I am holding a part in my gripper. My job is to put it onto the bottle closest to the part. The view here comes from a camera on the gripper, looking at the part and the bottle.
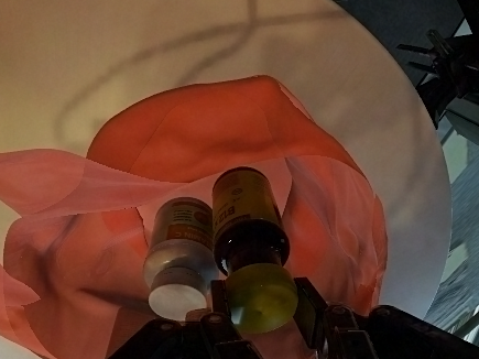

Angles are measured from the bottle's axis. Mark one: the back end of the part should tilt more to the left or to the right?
left
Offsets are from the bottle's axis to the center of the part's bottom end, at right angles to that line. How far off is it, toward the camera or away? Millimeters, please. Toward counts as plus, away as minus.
+7.2 mm
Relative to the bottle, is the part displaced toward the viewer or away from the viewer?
Toward the viewer
